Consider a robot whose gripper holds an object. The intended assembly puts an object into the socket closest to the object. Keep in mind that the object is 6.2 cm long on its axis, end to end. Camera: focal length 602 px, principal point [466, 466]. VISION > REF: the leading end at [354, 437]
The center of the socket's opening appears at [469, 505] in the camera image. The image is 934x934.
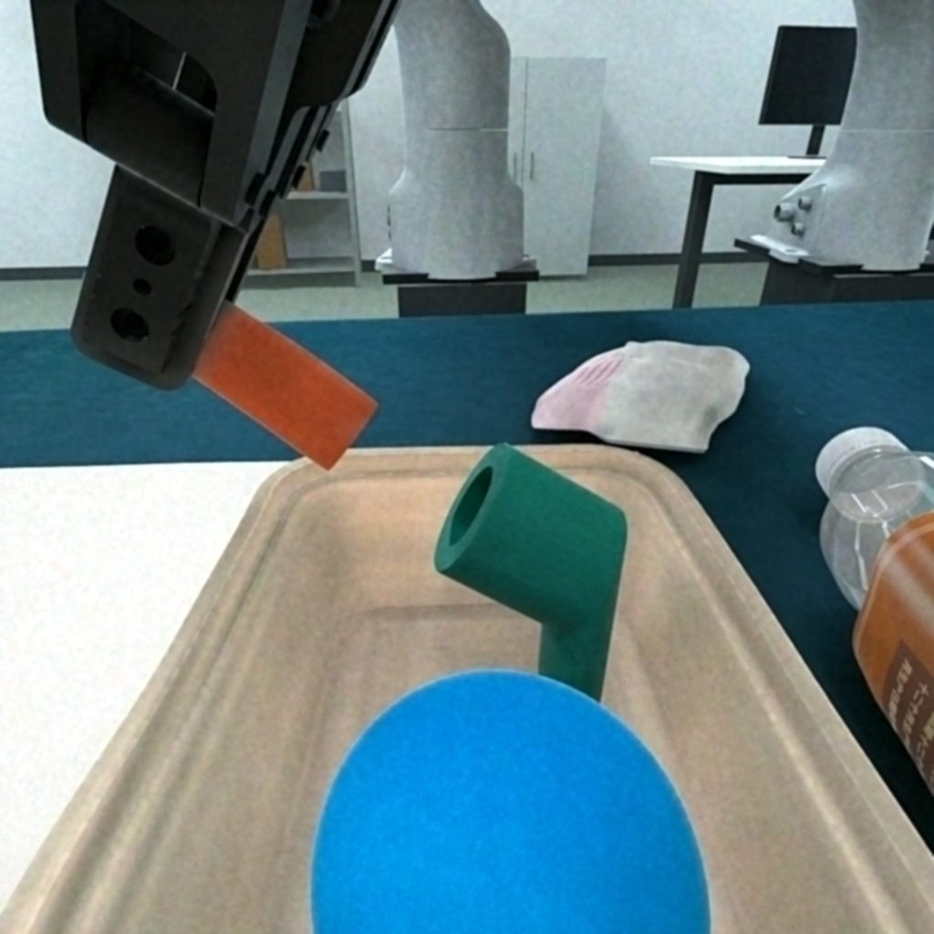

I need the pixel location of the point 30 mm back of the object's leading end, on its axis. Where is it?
[238, 358]
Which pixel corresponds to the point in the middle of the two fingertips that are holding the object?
[159, 318]
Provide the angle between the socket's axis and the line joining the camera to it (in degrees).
76 deg
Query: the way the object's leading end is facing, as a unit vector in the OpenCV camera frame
[0.80, 0.56, 0.22]
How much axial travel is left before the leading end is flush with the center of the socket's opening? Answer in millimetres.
31.0 mm
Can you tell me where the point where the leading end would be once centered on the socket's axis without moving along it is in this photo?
[351, 443]
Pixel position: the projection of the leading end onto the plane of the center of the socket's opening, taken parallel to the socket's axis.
[471, 500]
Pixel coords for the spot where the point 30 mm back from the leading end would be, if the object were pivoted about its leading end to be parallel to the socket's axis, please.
[230, 372]
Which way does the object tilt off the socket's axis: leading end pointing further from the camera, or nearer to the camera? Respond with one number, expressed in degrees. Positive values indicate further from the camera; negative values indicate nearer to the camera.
+1
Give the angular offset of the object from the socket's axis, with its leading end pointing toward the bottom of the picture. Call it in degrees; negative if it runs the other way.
+7
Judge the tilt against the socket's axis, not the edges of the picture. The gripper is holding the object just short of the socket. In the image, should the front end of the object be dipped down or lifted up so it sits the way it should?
up
